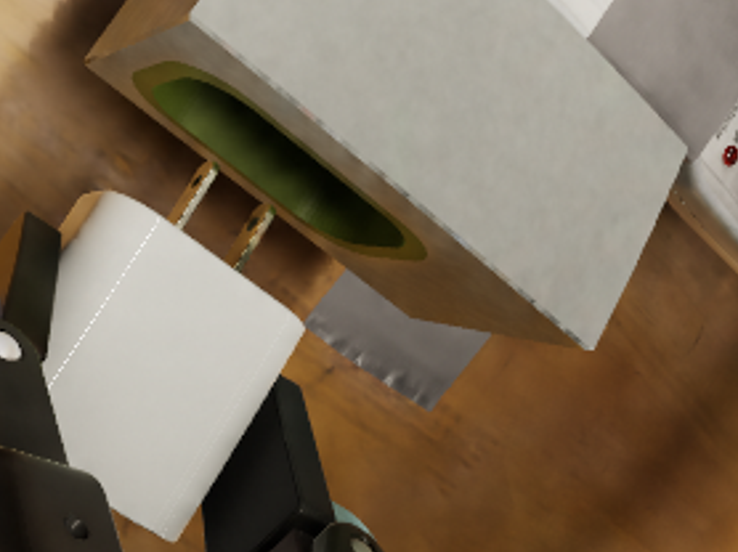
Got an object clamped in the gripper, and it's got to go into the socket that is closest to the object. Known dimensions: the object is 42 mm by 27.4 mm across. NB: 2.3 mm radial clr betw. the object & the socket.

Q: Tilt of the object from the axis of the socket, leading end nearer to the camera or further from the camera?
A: Further
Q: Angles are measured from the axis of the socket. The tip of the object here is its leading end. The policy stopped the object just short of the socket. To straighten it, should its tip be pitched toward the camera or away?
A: Its tip should be pitched toward the camera.
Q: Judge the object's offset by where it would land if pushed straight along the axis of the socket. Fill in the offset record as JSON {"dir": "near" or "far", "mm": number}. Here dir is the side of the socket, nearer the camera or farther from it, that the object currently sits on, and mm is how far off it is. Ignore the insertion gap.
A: {"dir": "far", "mm": 8.7}
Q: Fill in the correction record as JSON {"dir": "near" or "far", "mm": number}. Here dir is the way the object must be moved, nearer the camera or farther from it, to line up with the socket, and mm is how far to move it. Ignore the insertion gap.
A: {"dir": "near", "mm": 8.7}
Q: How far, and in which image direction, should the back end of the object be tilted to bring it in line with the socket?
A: 2° to the left
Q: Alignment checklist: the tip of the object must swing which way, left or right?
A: right
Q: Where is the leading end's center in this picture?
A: (241, 184)
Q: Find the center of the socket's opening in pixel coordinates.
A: (276, 167)
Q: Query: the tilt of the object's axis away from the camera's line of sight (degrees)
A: 73 deg
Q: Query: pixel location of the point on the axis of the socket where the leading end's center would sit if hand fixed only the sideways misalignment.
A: (265, 185)
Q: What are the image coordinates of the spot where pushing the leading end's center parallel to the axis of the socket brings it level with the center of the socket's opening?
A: (252, 167)
